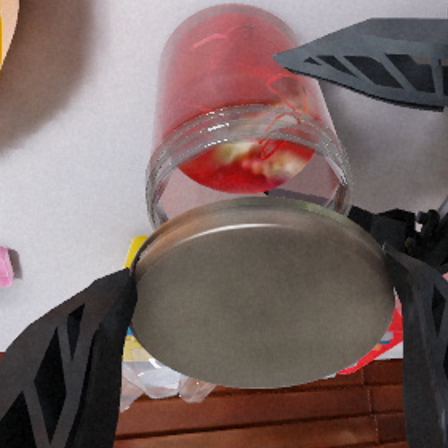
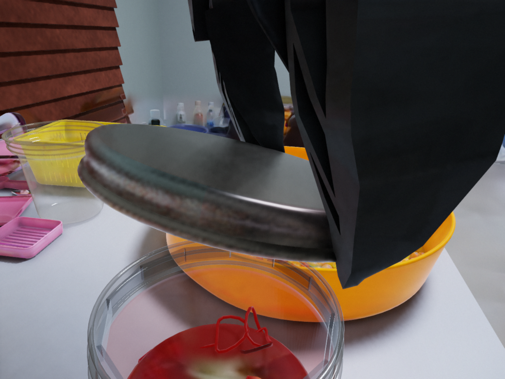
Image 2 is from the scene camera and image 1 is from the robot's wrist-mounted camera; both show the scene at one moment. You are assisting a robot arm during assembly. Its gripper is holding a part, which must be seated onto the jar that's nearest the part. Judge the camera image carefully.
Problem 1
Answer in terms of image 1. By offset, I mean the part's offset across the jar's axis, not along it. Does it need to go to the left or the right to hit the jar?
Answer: right
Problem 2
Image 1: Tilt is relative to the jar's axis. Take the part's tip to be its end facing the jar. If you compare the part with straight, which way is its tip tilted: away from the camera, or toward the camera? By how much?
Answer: Away from the camera, 13 degrees
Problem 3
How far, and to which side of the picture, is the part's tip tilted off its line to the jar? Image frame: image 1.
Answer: 6° to the right
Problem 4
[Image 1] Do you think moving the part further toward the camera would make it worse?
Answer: Yes
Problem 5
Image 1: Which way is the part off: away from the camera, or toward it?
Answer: toward
